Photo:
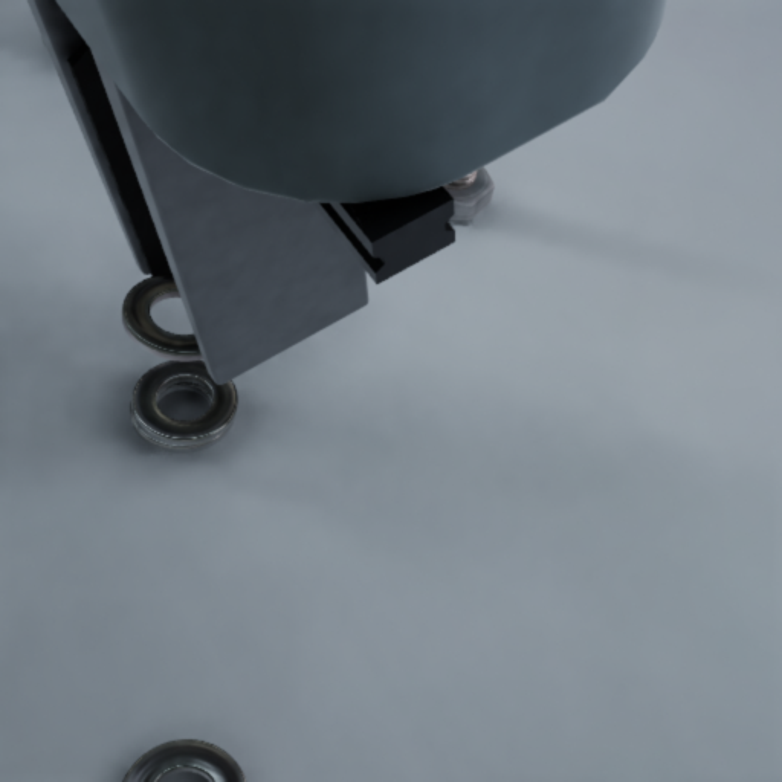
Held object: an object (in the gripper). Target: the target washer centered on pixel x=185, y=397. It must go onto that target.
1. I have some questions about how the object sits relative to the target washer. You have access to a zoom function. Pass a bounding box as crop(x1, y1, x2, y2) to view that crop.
crop(60, 180, 370, 490)
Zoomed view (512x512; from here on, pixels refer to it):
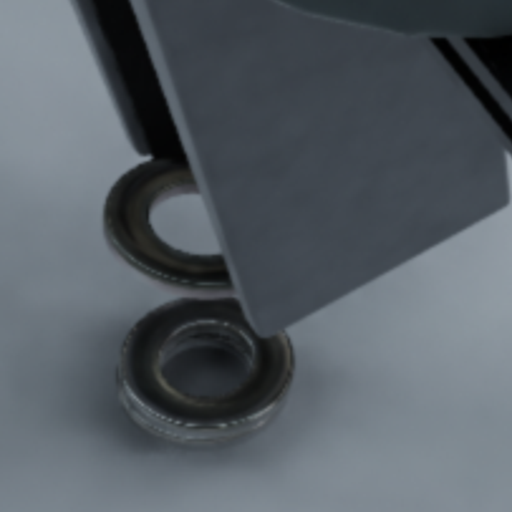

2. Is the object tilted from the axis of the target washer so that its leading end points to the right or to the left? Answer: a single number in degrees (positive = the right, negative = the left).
-7

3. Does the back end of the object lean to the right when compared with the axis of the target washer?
Yes

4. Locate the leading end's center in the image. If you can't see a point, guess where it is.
[198, 230]

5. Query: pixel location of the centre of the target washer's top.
[207, 358]

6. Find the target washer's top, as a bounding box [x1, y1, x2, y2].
[118, 292, 295, 428]

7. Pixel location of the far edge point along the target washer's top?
[204, 292]

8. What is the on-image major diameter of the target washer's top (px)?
176 px

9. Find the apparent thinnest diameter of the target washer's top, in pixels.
135 px

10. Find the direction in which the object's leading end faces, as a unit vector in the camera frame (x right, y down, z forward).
[-0.22, 0.65, 0.72]

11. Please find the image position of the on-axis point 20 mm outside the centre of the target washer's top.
[202, 240]

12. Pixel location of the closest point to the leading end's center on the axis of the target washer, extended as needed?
[202, 225]

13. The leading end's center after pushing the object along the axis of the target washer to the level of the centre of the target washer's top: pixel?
[203, 364]
